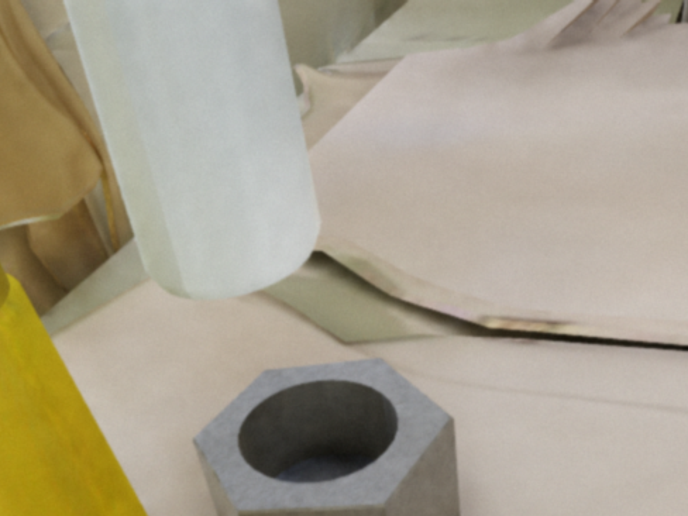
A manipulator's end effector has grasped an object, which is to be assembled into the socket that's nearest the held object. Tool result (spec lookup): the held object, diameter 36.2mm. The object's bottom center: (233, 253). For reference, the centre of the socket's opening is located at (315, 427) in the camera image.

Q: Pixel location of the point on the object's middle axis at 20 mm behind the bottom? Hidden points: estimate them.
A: (210, 160)

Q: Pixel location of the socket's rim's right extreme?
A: (396, 410)

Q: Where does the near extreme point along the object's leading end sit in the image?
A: (241, 297)

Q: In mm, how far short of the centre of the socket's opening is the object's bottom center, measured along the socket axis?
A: 47 mm

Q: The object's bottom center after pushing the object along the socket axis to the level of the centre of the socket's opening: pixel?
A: (276, 430)

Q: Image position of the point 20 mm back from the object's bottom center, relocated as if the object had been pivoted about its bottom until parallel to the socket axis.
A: (210, 157)

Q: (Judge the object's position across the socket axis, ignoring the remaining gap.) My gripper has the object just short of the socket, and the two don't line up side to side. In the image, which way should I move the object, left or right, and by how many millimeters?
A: Right, 9 mm

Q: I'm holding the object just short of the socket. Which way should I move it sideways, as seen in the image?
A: Right.

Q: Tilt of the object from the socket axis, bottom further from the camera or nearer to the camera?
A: further

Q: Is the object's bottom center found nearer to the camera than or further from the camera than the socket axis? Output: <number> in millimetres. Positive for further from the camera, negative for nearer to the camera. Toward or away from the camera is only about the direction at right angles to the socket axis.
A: 2

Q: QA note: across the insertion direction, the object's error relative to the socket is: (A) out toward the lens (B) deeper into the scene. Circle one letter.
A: B

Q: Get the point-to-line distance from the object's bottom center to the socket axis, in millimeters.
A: 9 mm

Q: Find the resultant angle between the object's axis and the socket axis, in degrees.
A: 4°
